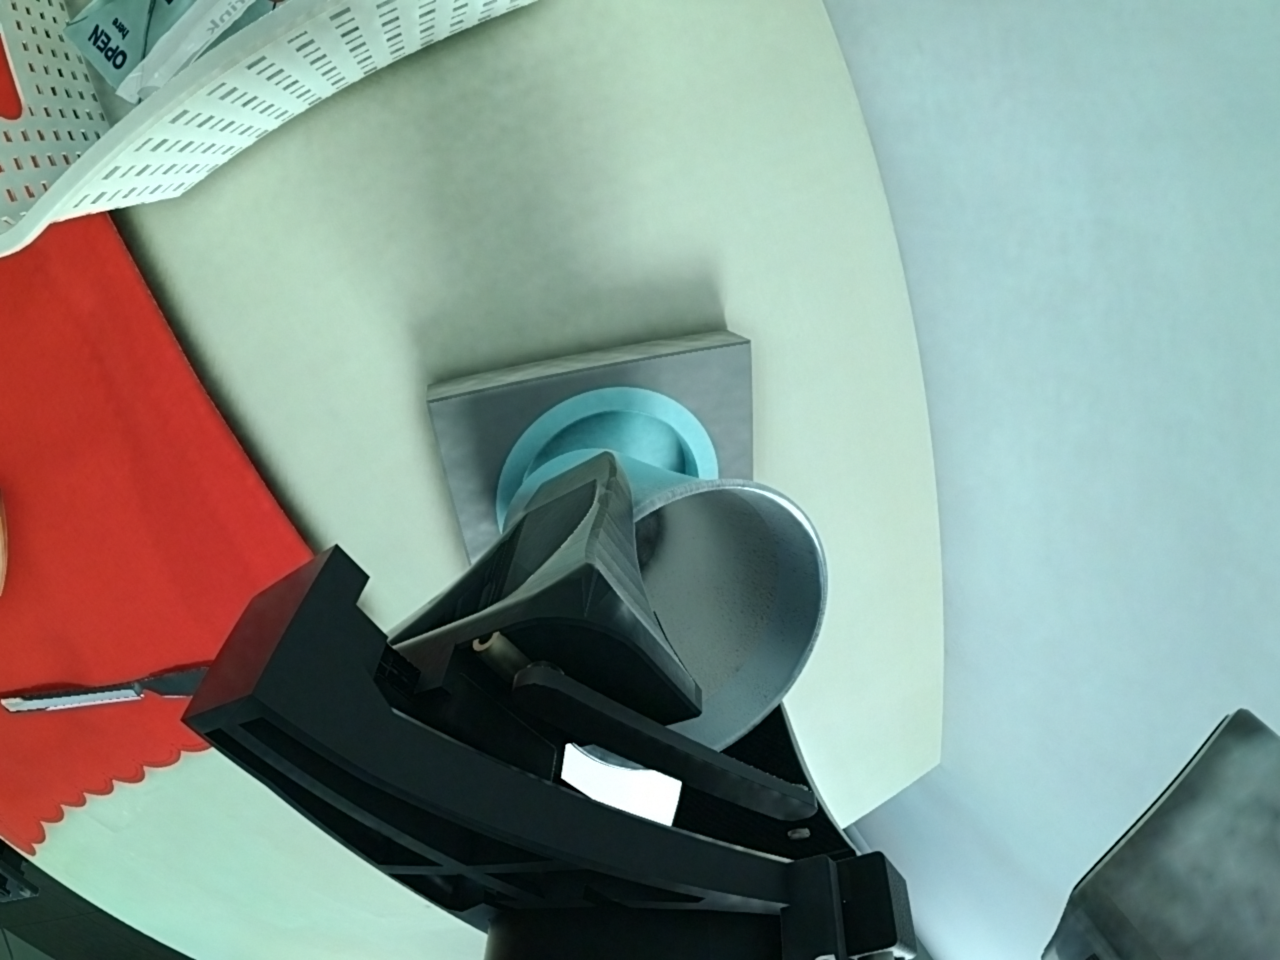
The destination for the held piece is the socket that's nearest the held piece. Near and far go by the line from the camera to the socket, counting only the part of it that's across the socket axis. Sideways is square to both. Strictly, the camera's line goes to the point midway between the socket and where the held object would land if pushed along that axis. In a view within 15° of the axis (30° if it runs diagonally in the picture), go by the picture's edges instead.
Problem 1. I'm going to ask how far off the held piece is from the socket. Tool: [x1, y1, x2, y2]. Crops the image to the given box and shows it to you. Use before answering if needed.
[330, 200, 860, 730]
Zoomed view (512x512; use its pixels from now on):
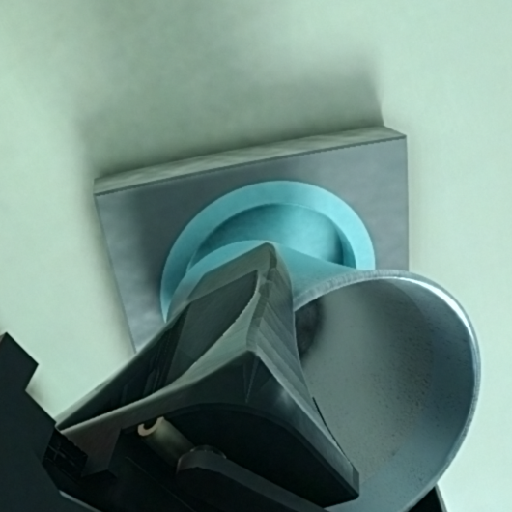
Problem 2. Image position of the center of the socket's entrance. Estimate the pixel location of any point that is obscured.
(272, 289)
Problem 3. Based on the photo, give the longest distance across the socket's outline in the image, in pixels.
180
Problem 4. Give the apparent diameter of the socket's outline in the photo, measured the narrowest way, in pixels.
154
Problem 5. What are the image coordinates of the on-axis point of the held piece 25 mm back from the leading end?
(273, 346)
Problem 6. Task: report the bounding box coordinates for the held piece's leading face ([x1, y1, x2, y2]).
[167, 242, 317, 393]
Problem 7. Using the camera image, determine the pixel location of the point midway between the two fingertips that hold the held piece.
(329, 375)
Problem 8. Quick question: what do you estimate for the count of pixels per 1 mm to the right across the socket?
2.7
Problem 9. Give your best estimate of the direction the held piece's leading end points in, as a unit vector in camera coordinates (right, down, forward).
[-0.43, -0.25, 0.87]
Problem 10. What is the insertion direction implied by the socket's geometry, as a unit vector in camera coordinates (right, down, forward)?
[-0.31, -0.41, 0.86]
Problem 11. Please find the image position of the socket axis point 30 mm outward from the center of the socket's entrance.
(298, 330)
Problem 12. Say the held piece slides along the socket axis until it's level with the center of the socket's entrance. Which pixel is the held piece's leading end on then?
(240, 311)
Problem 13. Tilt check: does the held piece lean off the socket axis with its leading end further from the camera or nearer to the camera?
Further
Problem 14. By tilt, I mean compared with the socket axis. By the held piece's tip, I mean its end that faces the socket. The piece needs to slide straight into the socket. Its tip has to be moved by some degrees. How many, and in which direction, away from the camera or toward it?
5 degrees, toward the camera.
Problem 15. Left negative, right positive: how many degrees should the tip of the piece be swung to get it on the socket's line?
11°
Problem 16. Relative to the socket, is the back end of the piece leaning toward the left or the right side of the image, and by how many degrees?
Toward the right side, 11 degrees
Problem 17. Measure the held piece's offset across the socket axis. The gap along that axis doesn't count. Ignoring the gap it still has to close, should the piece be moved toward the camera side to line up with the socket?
Yes
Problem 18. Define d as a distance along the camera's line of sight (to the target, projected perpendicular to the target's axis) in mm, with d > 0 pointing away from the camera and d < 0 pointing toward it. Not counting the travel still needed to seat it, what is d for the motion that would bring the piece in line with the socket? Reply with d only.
-2
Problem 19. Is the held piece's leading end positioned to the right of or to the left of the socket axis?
Left
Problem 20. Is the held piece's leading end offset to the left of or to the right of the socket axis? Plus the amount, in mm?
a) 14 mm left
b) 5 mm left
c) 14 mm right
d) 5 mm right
a
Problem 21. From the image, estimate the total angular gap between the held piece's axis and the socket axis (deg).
12
